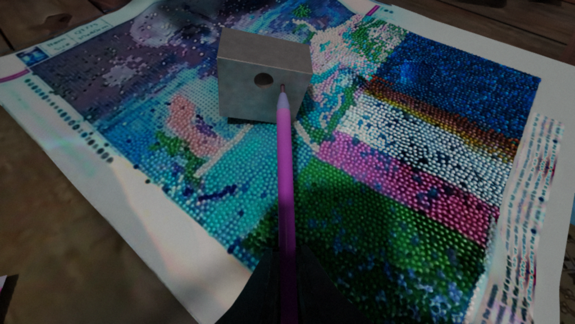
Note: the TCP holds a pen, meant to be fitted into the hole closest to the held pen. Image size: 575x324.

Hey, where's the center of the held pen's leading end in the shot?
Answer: (282, 85)
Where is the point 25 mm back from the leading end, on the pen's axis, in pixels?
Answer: (283, 126)
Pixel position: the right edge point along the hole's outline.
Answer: (273, 81)
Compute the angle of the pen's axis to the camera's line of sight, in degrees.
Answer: 52°
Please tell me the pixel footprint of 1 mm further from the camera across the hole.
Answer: 1.5
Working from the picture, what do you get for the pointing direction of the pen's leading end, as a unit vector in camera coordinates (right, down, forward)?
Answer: [-0.03, -0.95, 0.33]
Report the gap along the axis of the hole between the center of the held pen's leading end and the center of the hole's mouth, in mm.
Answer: 0.5 mm
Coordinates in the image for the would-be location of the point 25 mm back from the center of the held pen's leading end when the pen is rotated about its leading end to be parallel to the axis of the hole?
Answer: (283, 121)
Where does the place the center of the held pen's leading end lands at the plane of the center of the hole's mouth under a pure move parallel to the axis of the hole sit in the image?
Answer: (282, 84)
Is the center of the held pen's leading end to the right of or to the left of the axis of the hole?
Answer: right
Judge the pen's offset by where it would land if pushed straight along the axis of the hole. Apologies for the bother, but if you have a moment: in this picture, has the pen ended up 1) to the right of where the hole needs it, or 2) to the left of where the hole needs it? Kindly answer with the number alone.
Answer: 1
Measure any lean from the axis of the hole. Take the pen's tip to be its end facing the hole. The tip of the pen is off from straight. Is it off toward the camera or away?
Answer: toward
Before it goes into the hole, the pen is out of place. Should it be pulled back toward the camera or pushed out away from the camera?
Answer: Pulled back
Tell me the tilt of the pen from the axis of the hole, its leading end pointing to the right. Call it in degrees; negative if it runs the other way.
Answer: 0
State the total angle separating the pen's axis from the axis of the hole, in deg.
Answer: 11°
